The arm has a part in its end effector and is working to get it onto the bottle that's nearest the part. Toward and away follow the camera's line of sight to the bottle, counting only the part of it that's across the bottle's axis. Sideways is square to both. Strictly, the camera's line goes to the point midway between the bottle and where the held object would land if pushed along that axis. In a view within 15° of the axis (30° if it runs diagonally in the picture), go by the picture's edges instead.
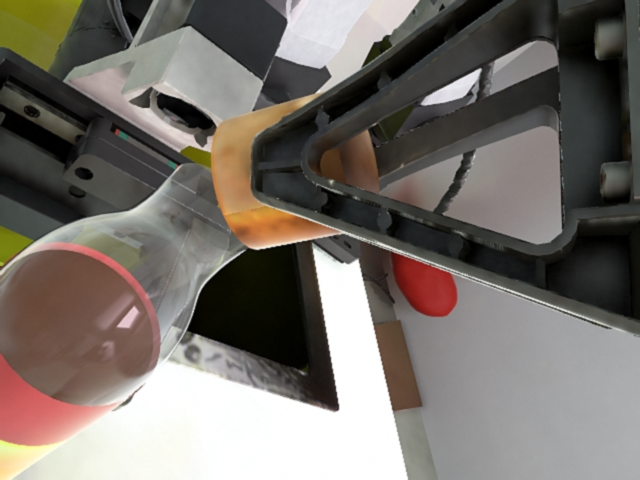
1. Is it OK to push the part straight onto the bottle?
Not yet. Tilt the part's tail end 24° up in the image, pivoting on its leading end. Shift the part 1.0 mm up in the image and 2.0 mm toward the camera. Then slide it straight on.
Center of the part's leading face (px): (247, 184)
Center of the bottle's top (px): (215, 206)
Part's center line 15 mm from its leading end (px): (304, 170)
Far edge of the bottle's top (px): (236, 188)
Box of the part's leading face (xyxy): [210, 118, 277, 249]
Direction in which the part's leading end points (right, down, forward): [-0.92, 0.17, 0.35]
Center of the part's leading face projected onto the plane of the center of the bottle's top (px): (221, 206)
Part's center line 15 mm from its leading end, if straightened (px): (290, 147)
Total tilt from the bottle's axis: 24°
